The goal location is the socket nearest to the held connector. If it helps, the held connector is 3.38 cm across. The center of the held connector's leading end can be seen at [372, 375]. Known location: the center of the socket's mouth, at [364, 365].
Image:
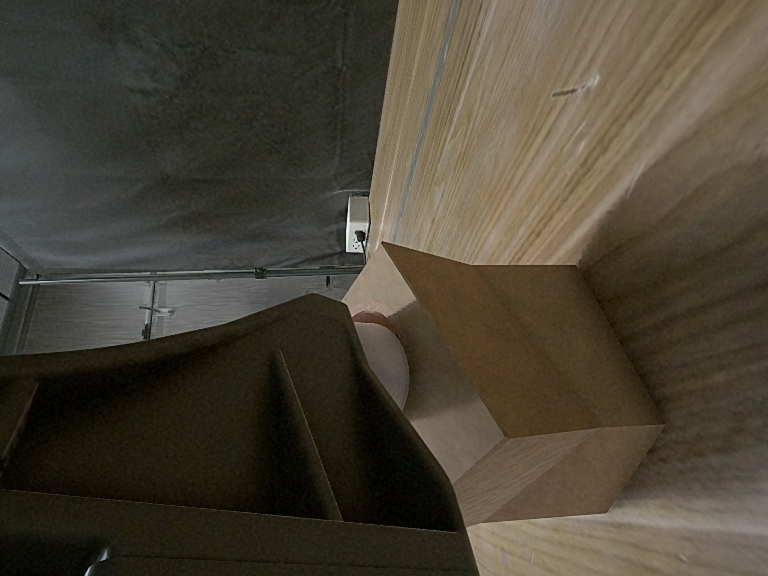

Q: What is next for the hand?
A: Swing the held connector's rear end 3° toward the top of the picture, pivoting on its leading end. Shift the held connector 3.4 mm toward the top of the picture and 6.7 mm away from the viewer. Then push it straight in.
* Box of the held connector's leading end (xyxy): [340, 323, 410, 430]
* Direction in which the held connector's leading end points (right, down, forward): [0.73, 0.09, 0.68]
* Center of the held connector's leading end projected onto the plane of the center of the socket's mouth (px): [377, 376]
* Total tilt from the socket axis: 3°
